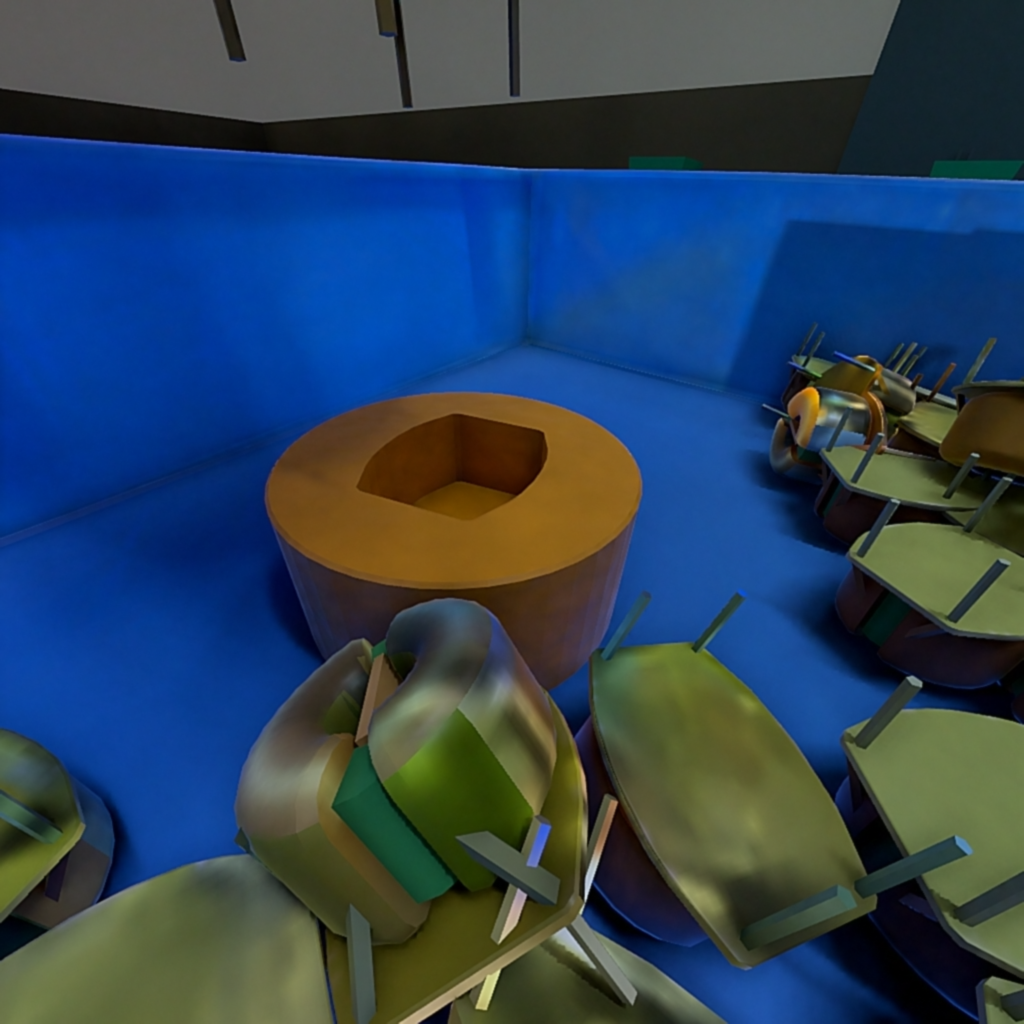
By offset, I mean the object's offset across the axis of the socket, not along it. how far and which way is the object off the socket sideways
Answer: 5 mm left
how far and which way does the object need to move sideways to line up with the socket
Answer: 5 mm right
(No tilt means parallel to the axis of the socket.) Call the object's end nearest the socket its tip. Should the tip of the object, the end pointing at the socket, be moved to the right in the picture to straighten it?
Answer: No
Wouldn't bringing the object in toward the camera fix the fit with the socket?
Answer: No
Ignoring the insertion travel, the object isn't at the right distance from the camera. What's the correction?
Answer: Move it farther from the camera.
